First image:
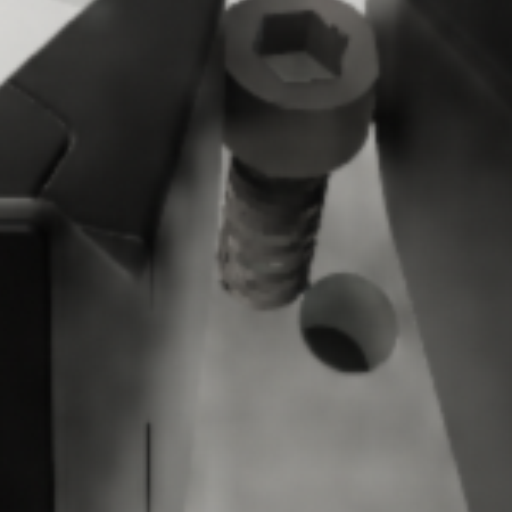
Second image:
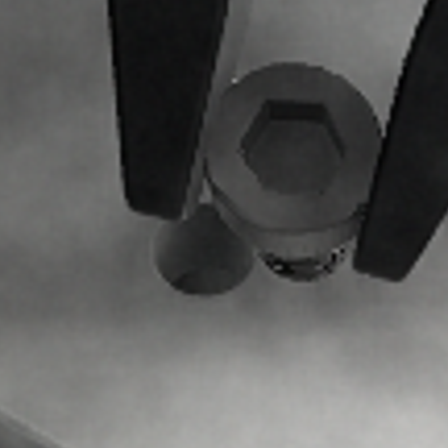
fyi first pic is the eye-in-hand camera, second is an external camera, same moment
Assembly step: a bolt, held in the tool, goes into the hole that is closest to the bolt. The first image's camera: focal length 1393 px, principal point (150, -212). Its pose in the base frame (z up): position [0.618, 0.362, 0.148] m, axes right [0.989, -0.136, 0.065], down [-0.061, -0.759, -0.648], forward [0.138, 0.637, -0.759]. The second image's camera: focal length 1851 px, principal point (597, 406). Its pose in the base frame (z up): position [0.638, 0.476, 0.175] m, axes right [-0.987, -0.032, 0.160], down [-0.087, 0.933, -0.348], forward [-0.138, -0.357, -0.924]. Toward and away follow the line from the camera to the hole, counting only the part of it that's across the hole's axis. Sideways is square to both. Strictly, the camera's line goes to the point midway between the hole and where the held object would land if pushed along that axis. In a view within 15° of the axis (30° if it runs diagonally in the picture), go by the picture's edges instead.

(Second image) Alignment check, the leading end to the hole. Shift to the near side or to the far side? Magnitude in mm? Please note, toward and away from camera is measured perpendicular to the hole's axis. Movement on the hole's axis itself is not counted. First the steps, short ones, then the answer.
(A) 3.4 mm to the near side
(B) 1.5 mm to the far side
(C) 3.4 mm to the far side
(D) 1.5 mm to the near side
The second image: leading end at (303, 236), hole at (203, 249)
The first image: leading end at (262, 268), hole at (349, 321)
Let g be the gap along the axis, d the offset away from the second image's camera, and s the offset to the right in the second image
s ≈ 8.7 mm
In the second image it looks 0.5 mm out along the axis: 0.43 g + 0.9 d - 0.05 s = 0.5
In the first image it looks 0.1 mm out along the axis: 0.38 g - 0.65 d - 0.65 s = 0.1
Solving: g = 9.3 mm, d = -3.4 mm
Answer: C

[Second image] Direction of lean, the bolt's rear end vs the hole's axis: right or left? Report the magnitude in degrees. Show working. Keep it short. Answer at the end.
Leading end at (303, 236)
20 mm back along its center line: (296, 177)
If it were straight, that would be at (307, 122)
The difference has a component of 12.6 px left
At about 13.4 px/mm, that's 12.6 / 13.4 = 0.9 mm
Its rear end leans asin(0.9 / 20) = 3° that way, so its leading end points right
Answer: left, 3 degrees

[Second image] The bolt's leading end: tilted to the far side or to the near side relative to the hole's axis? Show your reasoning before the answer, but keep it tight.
If it were straight, the bolt would be seen about 26° from end-on
It's seen about 13° from end-on
Its rear end leans 26 - 13 = 13° to the near side, so its leading end points to the far side
Answer: far side

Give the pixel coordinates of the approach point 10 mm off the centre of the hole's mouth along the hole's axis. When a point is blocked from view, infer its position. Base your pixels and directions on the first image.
(369, 280)

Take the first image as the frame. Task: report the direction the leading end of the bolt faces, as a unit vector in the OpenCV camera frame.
[-0.05, 0.80, 0.59]

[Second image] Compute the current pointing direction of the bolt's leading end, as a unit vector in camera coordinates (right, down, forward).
[-0.13, 0.13, 0.98]

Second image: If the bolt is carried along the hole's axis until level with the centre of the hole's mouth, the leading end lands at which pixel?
(302, 281)

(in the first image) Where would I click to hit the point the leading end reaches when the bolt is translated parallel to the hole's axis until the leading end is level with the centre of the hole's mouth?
(249, 307)

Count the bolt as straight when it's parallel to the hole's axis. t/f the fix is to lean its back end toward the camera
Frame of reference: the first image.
true
